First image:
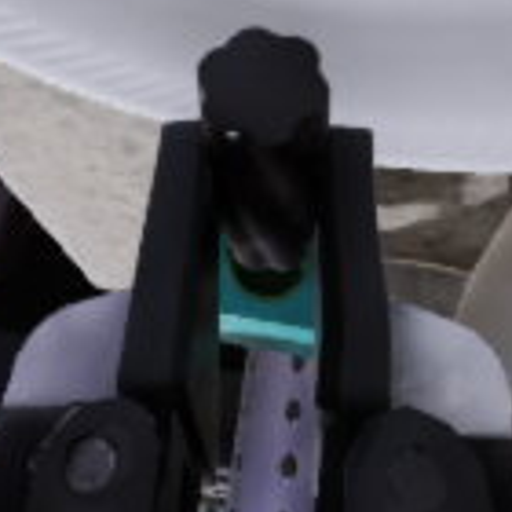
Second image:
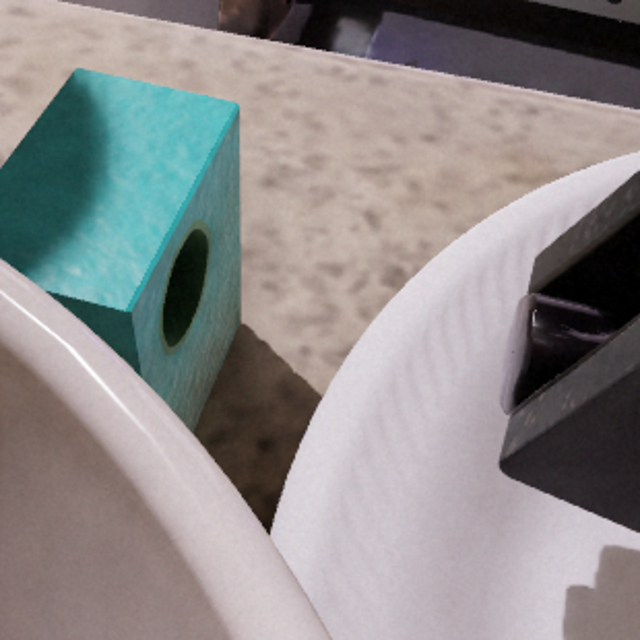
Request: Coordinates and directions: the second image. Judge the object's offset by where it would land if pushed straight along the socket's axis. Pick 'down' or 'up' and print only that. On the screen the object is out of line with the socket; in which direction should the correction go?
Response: down

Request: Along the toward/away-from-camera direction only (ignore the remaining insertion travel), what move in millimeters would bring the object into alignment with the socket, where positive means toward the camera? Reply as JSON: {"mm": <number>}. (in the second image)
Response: {"mm": -9.4}

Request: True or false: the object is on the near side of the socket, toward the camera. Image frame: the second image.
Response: True
